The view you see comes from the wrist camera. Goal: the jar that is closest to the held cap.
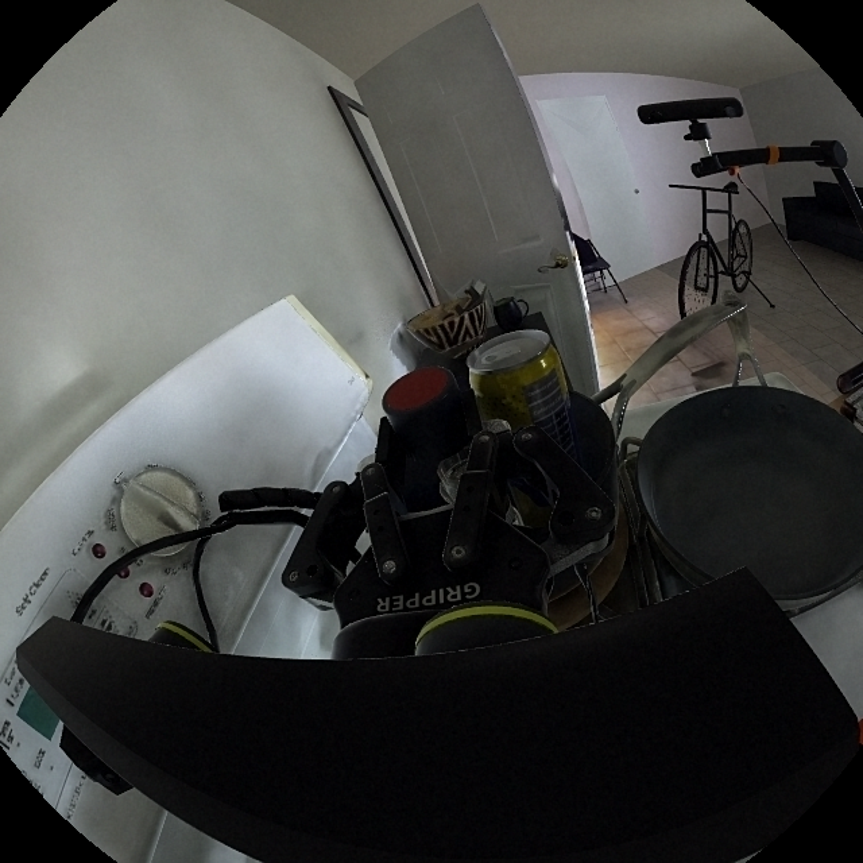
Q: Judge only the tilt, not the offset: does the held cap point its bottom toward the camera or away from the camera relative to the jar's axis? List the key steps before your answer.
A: If it were straight, the held cap would be seen about 60° from end-on
It's seen about 52° from end-on
Its upper end leans 60 - 52 = 8° toward the camera, so its bottom points away from the camera
Final answer: away
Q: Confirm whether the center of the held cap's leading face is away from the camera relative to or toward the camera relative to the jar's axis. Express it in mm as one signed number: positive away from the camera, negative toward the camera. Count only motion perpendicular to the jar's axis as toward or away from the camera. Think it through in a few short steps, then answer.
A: Bottom at (438, 434), jar at (462, 463)
Gap along the axis ≈ 24.1 mm
Pushed straight on, it lands at (453, 465)
Its miss has a component of 1.9 px away from the camera
Scale that way ≈ 0.96 px/mm
Offset = 1.9 / 0.96 = 2.0 mm
Final answer: +2.0
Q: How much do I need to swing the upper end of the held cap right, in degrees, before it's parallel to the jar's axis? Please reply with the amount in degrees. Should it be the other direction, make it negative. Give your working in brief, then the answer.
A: Bottom at (438, 434)
30 mm back along its center line: (418, 393)
If it were straight, that would be at (417, 390)
The difference has a component of 0.4 px right
At about 1.9 px/mm, that's 0.4 / 1.9 = 0.2 mm
Its upper end leans asin(0.2 / 30) = 0° that way
Final answer: 0
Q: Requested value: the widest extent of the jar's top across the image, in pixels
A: 56 px
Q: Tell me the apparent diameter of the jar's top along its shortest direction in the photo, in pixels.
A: 32 px
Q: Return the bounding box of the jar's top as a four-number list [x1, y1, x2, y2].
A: [437, 445, 489, 482]
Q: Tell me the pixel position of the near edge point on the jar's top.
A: (470, 478)
